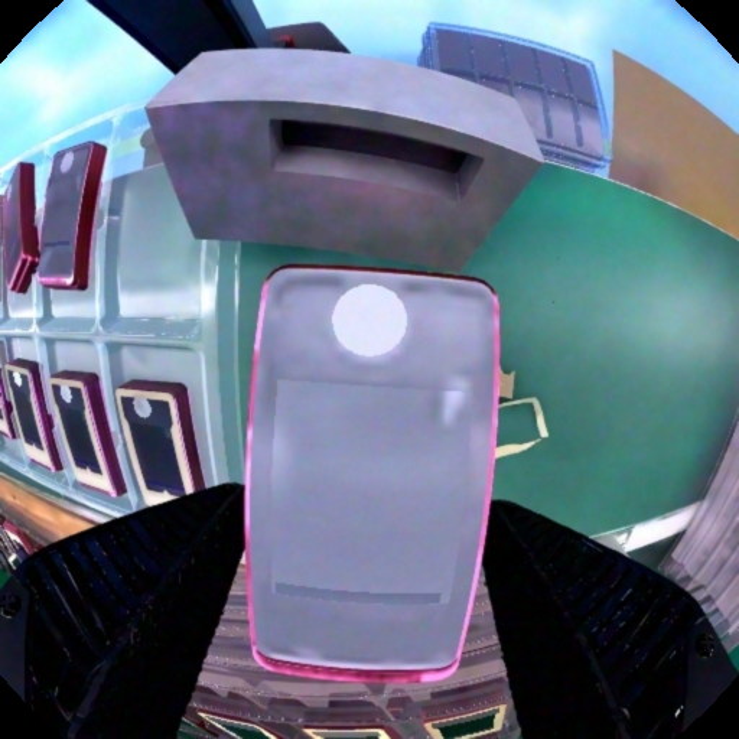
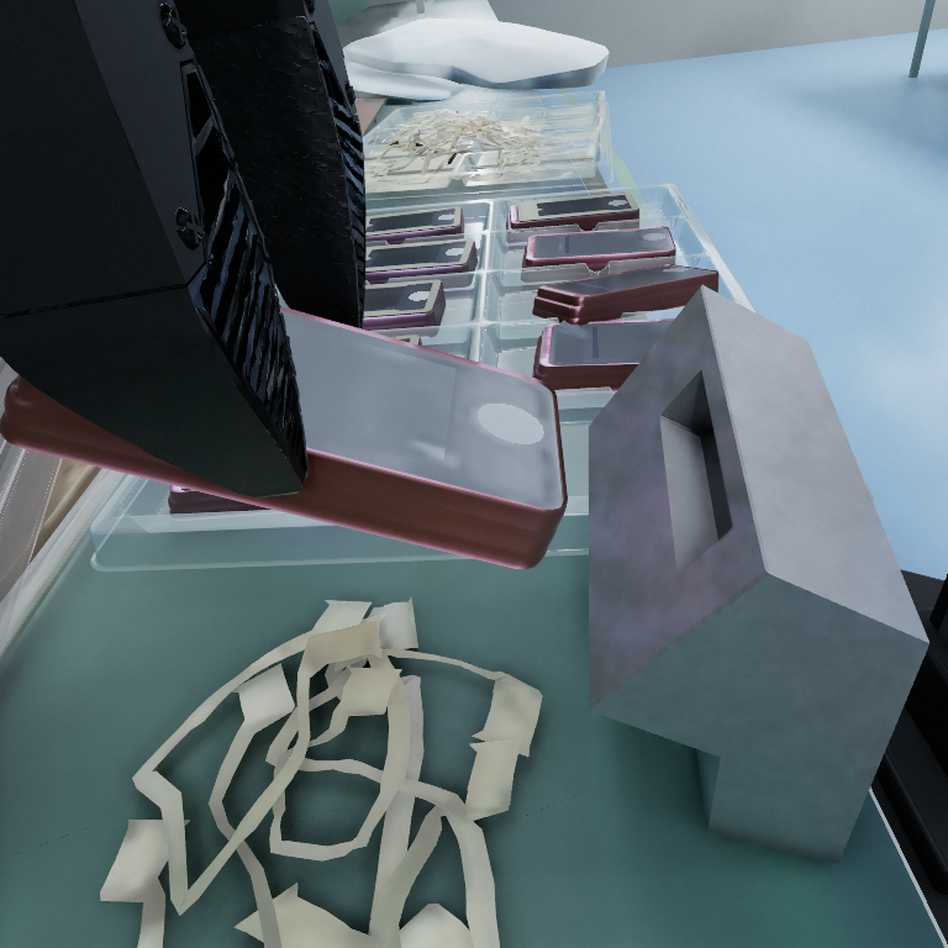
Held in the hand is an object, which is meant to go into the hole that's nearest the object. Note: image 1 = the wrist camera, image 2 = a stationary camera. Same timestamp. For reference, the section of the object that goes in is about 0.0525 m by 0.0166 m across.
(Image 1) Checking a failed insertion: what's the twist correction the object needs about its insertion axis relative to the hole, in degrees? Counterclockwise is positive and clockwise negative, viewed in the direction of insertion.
-8.8°
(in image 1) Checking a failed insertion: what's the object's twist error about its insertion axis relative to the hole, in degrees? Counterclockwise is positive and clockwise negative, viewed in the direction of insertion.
8.8°
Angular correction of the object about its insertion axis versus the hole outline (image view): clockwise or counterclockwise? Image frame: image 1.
clockwise
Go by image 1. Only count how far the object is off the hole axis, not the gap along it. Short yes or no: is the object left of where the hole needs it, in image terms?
No
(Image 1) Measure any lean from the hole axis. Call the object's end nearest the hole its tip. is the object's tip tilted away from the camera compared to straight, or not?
no
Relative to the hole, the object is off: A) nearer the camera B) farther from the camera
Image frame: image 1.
B
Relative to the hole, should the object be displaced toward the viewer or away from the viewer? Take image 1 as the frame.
Toward the viewer
